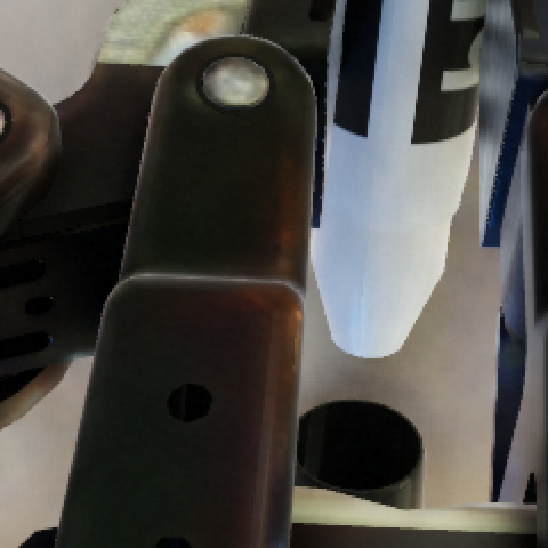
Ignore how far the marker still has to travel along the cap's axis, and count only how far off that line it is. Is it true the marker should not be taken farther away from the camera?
No

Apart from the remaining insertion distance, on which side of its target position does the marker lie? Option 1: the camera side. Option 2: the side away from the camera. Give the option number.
1

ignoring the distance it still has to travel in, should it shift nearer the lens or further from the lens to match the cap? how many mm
further from the lens, 1.5 mm
